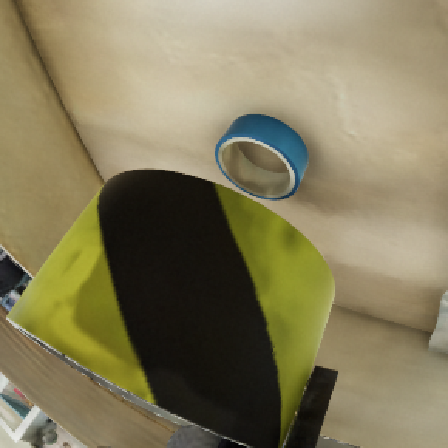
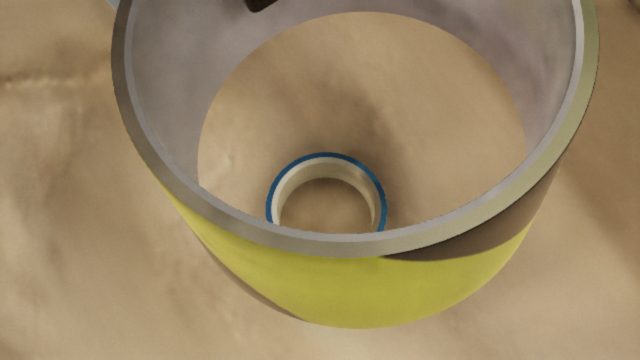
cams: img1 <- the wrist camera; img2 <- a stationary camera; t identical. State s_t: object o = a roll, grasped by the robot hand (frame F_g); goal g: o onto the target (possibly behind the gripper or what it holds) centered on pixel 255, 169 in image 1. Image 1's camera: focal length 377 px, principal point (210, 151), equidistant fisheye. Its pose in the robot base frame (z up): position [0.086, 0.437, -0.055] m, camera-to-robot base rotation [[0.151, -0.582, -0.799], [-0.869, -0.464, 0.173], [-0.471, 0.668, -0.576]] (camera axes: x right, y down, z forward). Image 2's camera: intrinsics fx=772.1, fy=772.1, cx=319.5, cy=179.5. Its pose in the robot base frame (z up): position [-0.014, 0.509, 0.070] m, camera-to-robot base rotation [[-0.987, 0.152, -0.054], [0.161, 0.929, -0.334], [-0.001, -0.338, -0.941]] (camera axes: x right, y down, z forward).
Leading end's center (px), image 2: (359, 149)
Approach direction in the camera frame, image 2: [0.00, 0.34, 0.94]
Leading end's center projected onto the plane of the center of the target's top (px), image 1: (254, 182)
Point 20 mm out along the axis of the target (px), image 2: (326, 184)
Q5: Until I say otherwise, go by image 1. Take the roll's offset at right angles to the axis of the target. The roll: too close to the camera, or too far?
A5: Too far
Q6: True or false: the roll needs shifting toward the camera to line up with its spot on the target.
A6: True
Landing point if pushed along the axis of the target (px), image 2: (352, 198)
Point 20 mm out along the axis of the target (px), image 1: (231, 210)
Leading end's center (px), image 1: (208, 260)
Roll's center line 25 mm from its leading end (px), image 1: (175, 324)
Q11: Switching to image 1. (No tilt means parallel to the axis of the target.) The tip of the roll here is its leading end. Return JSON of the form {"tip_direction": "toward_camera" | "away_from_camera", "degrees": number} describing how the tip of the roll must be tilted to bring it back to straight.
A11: {"tip_direction": "toward_camera", "degrees": 4}
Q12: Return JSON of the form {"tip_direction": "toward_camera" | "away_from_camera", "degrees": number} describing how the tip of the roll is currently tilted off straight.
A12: {"tip_direction": "away_from_camera", "degrees": 4}
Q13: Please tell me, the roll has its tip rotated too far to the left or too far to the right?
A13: Too far to the left.
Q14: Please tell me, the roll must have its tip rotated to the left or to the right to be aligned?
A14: To the right.
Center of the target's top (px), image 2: (326, 208)
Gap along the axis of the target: 37.2 mm
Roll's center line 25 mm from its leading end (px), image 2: (354, 99)
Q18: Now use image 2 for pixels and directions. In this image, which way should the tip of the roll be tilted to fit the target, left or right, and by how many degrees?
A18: Left, 5 degrees
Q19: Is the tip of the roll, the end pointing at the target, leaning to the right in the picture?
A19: Yes
